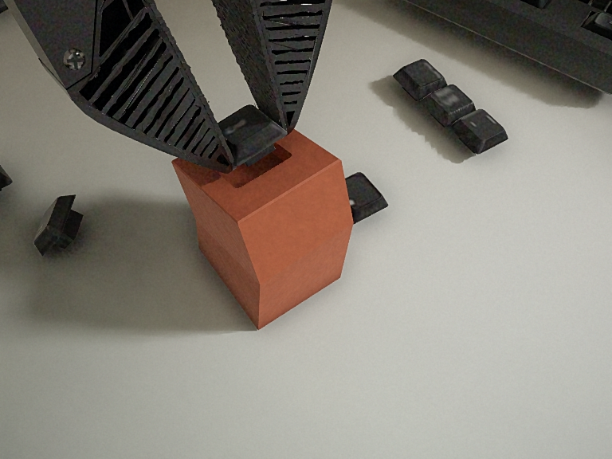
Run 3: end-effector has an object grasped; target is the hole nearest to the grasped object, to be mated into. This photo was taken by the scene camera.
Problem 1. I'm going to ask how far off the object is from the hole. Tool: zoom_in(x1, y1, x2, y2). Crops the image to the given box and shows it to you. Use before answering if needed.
zoom_in(160, 80, 340, 260)
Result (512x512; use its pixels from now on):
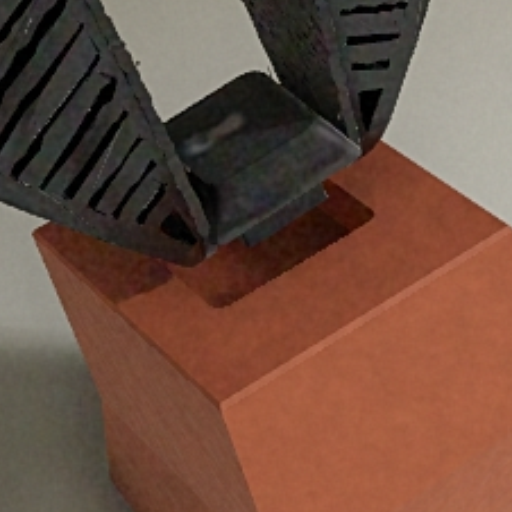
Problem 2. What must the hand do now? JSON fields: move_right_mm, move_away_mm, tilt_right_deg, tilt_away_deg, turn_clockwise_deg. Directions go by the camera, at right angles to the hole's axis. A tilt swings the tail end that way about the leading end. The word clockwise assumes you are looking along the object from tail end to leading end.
{"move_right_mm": -2.3, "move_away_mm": -0.6, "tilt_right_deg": 5, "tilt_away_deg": 3, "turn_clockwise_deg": -3}
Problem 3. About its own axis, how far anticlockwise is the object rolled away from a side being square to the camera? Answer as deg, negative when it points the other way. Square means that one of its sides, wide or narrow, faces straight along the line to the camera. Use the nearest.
16
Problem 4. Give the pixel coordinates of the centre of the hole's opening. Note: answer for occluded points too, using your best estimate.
(248, 222)
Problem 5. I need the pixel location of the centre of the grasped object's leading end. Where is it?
(265, 202)
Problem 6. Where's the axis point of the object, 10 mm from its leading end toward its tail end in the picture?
(233, 127)
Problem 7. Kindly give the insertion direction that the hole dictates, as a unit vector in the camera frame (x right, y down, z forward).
[0.19, 0.71, 0.68]
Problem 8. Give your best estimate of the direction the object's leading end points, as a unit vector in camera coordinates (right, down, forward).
[0.26, 0.65, 0.71]
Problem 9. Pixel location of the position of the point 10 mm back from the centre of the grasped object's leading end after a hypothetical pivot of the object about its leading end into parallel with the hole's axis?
(241, 122)
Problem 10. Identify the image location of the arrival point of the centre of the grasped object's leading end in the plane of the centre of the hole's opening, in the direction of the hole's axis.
(268, 212)
